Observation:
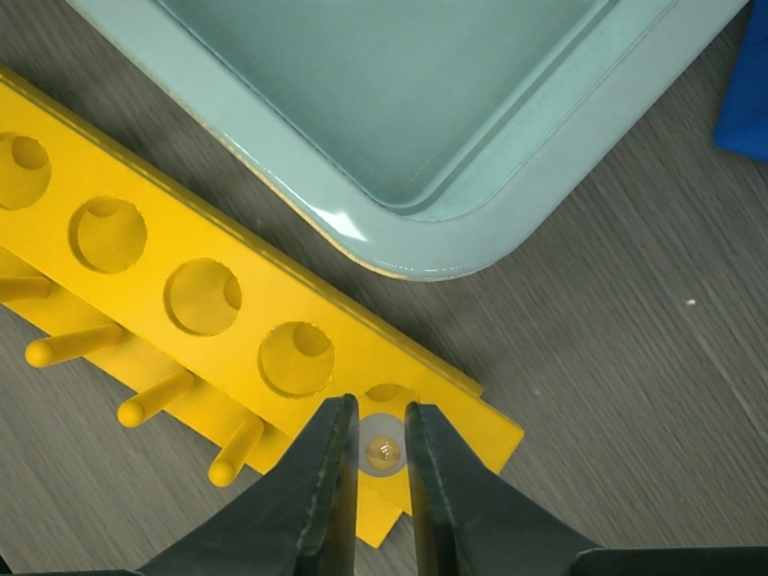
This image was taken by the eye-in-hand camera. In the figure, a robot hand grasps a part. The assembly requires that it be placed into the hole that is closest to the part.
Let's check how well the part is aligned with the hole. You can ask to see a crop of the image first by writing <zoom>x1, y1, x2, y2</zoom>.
<zoom>250, 320, 490, 560</zoom>
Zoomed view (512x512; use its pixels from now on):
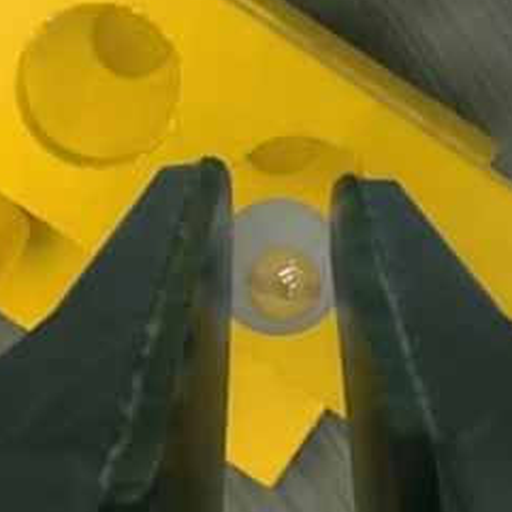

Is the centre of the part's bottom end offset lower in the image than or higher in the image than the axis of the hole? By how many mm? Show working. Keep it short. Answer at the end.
Leading end at [284, 285], hole at [298, 217]
Gap along the axis ≈ 2.2 mm
Pushed straight in, it lands at [284, 281]
Its miss has a component of 64.1 px down in the image
Scale that way ≈ 7.43 px/mm
Offset = 64.1 / 7.43 = 8.6 mm
Answer: 8.6 mm lower

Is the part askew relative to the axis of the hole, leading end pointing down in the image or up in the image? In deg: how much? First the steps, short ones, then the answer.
Leading end at [284, 285]
50 mm back along its center line: [281, 274]
If it were straight, that would be at [301, 401]
The difference has a component of 122.4 px up in the image
At about 9.71 px/mm, that's 122.4 / 9.71 = 12.6 mm
Its rear end leans asin(12.6 / 50) = 15° that way, so its leading end points down in the image
Answer: 15 deg down

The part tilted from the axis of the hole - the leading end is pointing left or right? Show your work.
Leading end at [284, 285]
50 mm back along its center line: [281, 274]
If it were straight, that would be at [301, 401]
The difference has a component of 20.0 px left
At about 9.75 px/mm, that's 20.0 / 9.75 = 2.1 mm
Its rear end leans asin(2.1 / 50) = 2° that way, so its leading end points right
Answer: right

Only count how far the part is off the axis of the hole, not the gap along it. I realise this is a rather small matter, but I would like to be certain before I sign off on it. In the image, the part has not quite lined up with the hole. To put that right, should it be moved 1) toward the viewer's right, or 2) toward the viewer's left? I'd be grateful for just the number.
1

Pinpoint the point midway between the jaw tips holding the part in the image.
[274, 151]

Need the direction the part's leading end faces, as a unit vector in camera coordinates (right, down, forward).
[0.01, 0.23, 0.97]

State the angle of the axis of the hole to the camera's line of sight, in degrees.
11

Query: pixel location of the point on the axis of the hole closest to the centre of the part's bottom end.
[299, 220]
